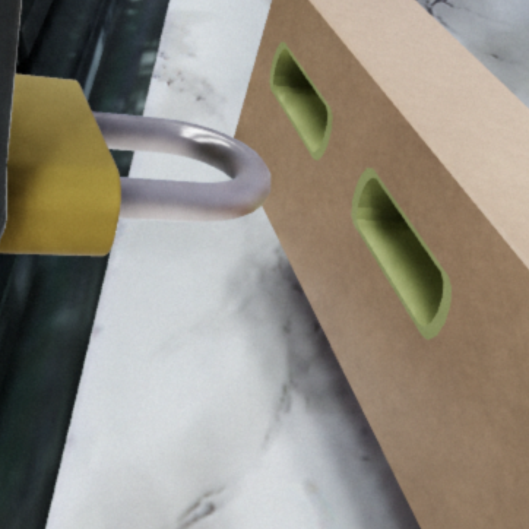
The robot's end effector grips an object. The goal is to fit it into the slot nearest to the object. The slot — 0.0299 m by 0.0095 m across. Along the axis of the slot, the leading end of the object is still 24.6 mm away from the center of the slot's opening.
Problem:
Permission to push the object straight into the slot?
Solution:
Not yet. Twist the object 7° clockwise, as seen from its back end. Move the object 9.8 mm toward the bottom of the picture and 5.9 mm further from the camera. Then push it straight in.

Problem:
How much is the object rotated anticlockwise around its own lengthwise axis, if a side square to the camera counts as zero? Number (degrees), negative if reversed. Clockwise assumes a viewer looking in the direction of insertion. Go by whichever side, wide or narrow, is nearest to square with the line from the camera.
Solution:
-24
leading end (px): (266, 172)
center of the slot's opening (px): (396, 247)
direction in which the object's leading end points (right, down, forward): [0.91, 0.08, 0.42]
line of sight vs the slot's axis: 60°
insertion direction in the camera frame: [0.91, 0.08, 0.40]
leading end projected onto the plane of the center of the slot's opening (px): (419, 183)
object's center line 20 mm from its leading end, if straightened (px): (123, 162)
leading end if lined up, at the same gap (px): (246, 241)
